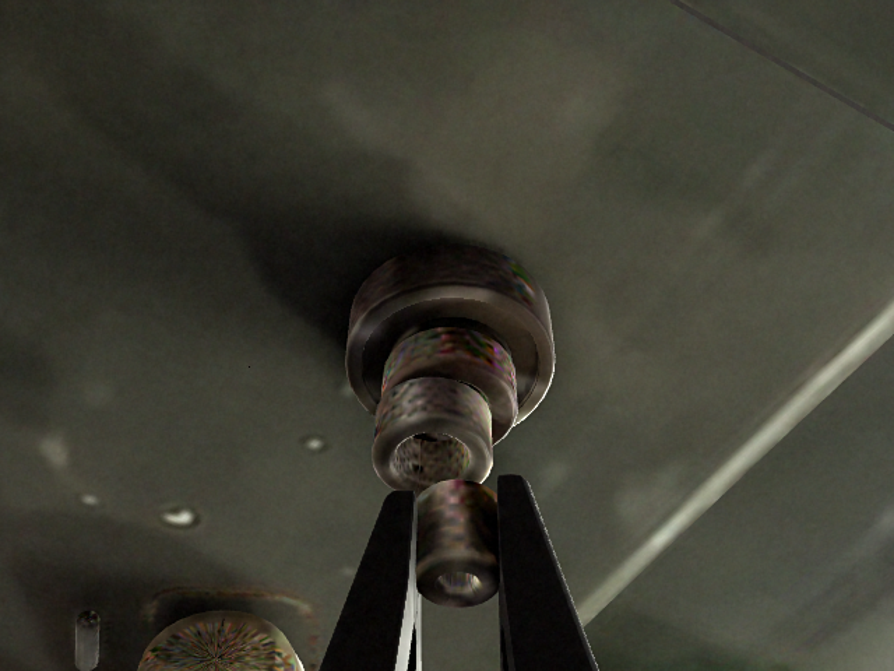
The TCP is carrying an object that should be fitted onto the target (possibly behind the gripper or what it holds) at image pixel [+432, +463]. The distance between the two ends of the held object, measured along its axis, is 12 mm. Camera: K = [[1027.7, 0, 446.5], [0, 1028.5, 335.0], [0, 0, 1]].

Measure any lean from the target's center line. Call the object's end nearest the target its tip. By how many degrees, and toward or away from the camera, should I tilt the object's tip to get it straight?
5 degrees, away from the camera.

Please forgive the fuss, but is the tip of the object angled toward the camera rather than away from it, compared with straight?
Yes

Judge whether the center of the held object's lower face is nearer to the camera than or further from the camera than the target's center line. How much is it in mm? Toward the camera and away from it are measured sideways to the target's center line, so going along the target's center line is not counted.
Further, 2.3 mm

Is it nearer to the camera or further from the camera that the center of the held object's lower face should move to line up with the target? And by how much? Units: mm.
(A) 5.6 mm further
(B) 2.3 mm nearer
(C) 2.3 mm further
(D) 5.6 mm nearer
B
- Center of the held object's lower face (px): (458, 502)
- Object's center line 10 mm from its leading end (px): (458, 569)
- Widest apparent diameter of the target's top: 121 px
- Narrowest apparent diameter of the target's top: 84 px
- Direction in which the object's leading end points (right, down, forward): [0.00, -0.69, 0.72]
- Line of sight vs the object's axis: 53°
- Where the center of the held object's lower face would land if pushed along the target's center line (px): (457, 476)
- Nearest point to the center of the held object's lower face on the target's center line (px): (431, 490)
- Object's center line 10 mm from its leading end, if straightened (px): (458, 565)
